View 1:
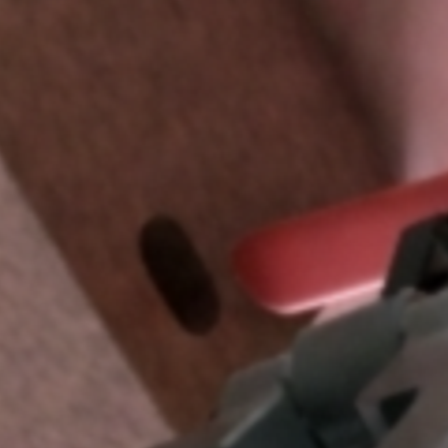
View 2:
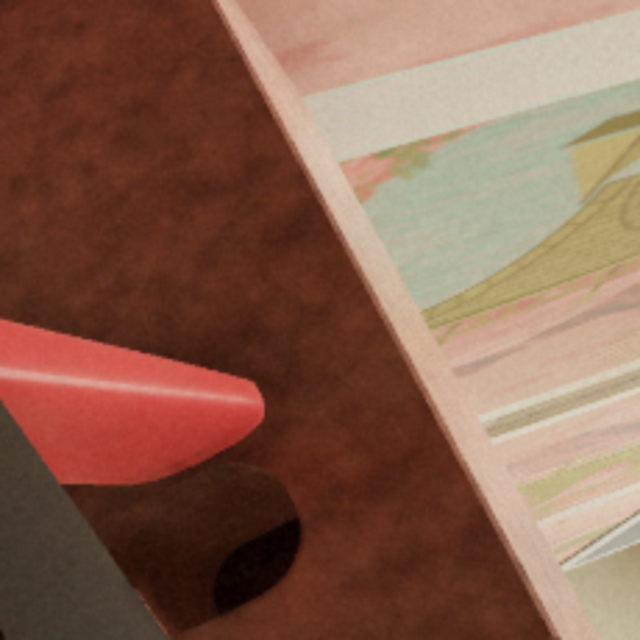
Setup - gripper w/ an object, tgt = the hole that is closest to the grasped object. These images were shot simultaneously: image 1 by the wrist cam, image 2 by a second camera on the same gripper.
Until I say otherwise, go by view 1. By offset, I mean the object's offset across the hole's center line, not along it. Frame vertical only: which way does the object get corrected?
Toward the top
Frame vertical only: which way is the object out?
Toward the bottom
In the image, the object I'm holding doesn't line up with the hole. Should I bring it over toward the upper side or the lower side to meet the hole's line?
upper
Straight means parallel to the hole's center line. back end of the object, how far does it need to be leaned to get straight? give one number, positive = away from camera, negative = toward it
+5.3°
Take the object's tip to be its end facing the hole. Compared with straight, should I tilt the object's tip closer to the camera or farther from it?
Closer to the camera.
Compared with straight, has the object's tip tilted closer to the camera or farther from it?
Farther from the camera.
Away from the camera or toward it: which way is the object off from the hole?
away
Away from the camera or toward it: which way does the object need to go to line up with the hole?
toward
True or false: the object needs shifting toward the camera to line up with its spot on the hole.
True
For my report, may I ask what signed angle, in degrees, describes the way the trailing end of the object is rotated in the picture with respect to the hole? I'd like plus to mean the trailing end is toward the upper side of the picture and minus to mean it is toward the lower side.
+2.6°
